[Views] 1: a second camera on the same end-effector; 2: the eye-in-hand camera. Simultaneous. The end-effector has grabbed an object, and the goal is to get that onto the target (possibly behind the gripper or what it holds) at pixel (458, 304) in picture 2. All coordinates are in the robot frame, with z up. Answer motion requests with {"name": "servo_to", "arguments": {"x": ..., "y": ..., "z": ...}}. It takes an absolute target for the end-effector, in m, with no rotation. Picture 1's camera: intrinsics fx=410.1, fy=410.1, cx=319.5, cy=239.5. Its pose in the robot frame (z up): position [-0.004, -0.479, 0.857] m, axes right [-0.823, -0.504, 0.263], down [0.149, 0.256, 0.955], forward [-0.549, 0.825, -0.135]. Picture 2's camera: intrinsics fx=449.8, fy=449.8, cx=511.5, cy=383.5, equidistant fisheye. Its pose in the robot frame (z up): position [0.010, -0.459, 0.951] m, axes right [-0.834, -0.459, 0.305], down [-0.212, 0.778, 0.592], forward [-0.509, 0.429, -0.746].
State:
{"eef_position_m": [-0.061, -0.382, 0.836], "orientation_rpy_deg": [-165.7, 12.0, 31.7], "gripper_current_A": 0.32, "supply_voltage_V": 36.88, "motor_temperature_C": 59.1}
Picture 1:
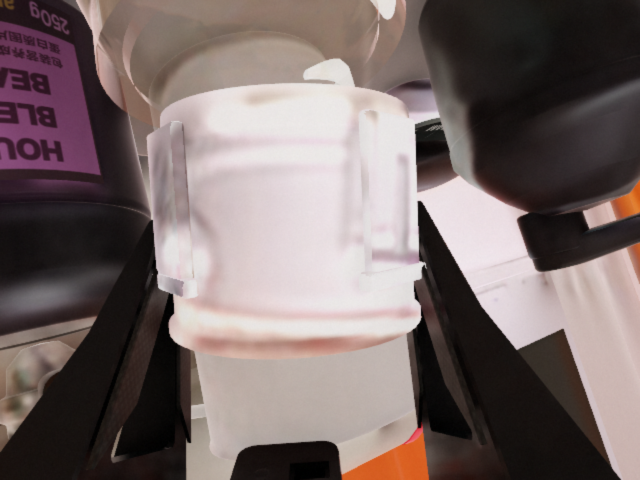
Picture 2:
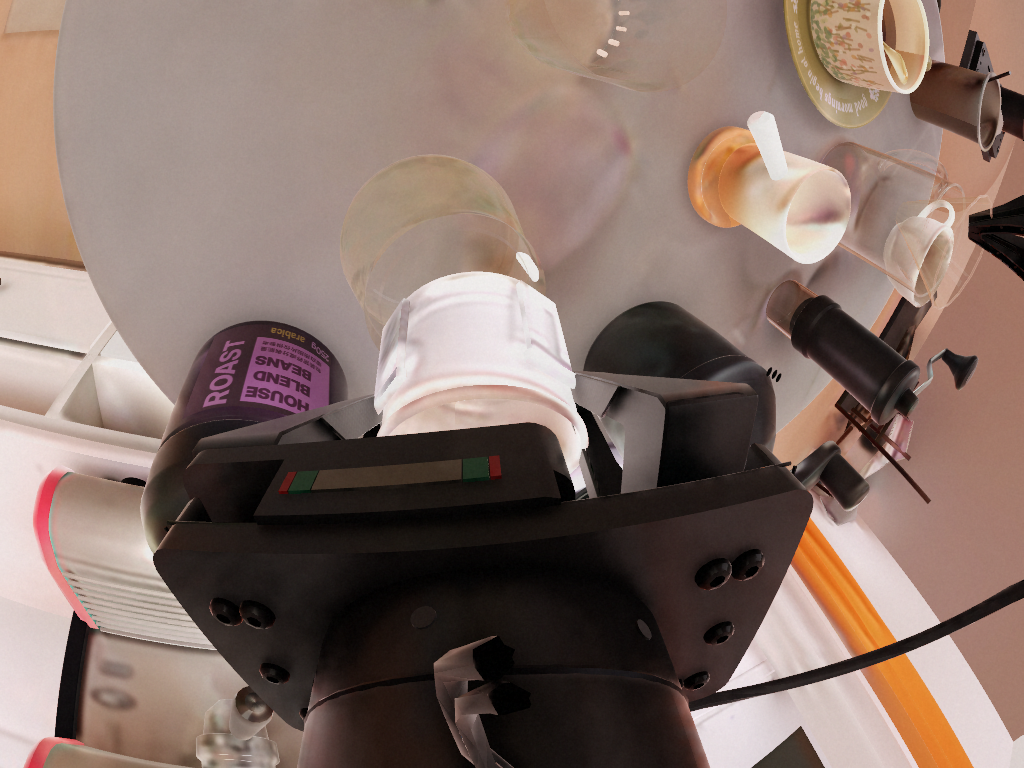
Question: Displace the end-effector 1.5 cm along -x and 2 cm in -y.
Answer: {"name": "servo_to", "arguments": {"x": -0.076, "y": -0.402, "z": 0.836}}

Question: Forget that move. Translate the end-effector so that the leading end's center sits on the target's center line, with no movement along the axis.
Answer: {"name": "servo_to", "arguments": {"x": -0.053, "y": -0.389, "z": 0.836}}
